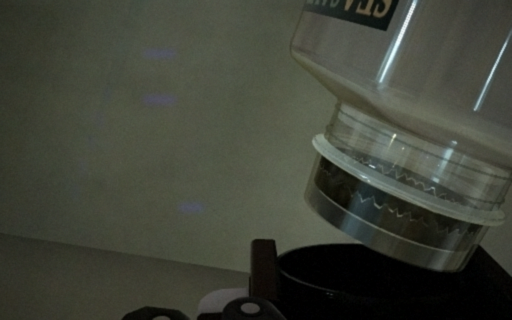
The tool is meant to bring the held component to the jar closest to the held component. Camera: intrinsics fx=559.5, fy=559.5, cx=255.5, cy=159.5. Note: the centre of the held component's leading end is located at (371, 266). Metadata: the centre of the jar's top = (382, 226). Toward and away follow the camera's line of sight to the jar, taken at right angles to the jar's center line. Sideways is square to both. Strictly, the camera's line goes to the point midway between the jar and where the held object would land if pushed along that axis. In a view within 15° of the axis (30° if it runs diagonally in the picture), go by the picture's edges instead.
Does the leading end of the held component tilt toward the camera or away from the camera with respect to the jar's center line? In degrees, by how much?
3° away
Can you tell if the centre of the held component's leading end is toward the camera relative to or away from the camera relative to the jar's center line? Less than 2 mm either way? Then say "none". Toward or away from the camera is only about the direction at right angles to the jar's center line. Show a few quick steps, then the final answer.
Leading end at (371, 266), jar at (382, 226)
Gap along the axis ≈ 10.0 mm
Pushed straight on, it lands at (385, 234)
Its miss has a component of 6.6 px toward the camera
Scale that way ≈ 0.95 px/mm
Offset = 6.6 / 0.95 = 6.9 mm
Answer: toward
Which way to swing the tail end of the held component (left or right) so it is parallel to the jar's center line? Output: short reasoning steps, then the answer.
Leading end at (371, 266)
10 mm back along its center line: (369, 301)
If it were straight, that would be at (357, 296)
The difference has a component of 13.0 px right
At about 3.69 px/mm, that's 13.0 / 3.69 = 3.5 mm
Its tail end leans asin(3.5 / 10) = 20° that way, so its leading end points left
Answer: left
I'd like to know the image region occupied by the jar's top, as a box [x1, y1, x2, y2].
[303, 188, 464, 273]
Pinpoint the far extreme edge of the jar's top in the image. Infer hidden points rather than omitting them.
(391, 208)
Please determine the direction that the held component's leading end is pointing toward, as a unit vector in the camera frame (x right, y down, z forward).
[0.03, -1.00, -0.09]
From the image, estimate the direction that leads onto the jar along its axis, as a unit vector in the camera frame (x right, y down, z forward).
[0.34, -0.91, -0.24]
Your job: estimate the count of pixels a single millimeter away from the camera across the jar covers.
0.9
